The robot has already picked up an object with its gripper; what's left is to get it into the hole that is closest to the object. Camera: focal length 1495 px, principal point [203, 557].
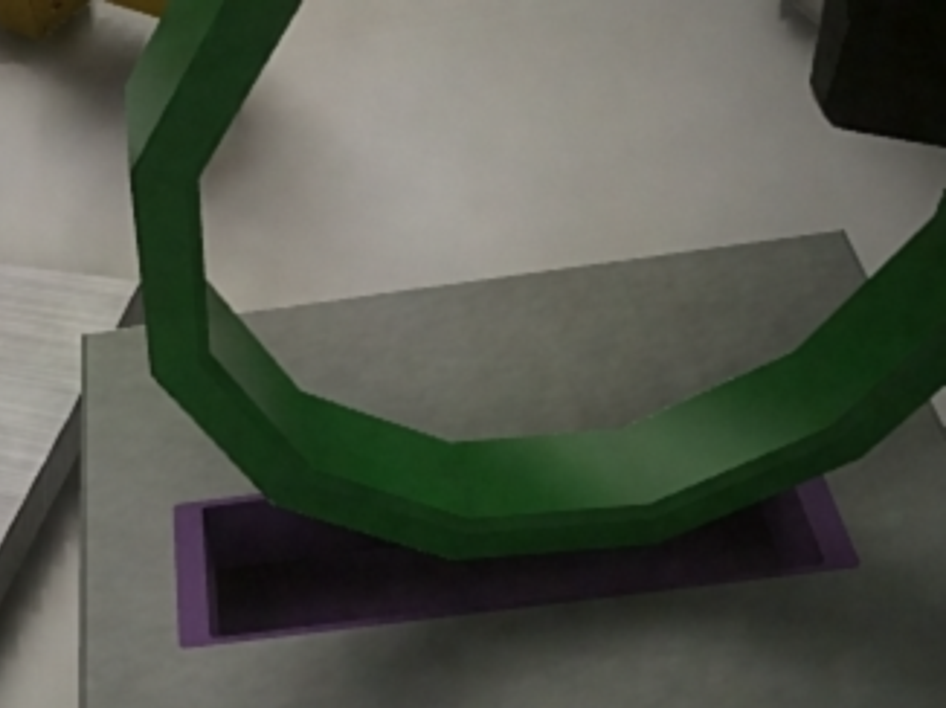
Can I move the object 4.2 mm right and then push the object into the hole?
Not yet. That move goes the wrong way. Swing the object's rear end 5° left, pivoting on its leading end. Shift the object 4.2 mm left. Then guide it straight in.
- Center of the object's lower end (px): [541, 507]
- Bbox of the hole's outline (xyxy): [201, 434, 826, 638]
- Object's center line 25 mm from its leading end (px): [576, 310]
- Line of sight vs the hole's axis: 40°
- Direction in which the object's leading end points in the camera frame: [0.05, 0.65, 0.76]
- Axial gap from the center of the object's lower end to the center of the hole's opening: 5.2 mm
